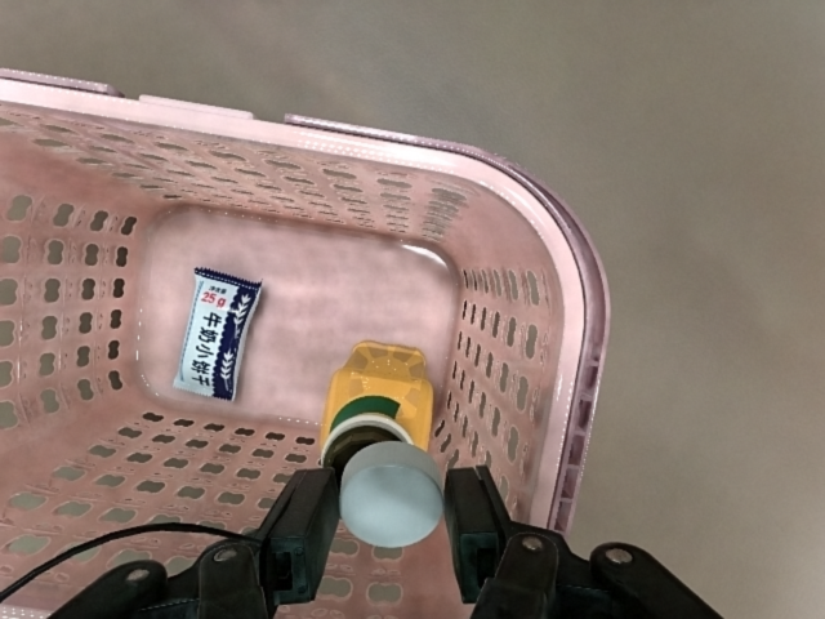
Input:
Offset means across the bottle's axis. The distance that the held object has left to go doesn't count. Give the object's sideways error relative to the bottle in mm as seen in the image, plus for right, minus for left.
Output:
+11 mm
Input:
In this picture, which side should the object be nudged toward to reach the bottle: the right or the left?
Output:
It should be nudged toward the left.
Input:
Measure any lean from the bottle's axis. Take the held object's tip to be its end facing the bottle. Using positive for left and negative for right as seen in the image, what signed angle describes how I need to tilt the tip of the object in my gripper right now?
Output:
-3°
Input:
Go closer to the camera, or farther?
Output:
Farther.
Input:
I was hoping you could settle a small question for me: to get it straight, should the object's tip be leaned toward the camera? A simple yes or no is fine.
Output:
No
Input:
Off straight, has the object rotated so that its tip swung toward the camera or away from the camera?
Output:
Toward the camera
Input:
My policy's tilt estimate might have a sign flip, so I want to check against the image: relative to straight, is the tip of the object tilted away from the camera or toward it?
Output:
The tip is tilted toward the camera.
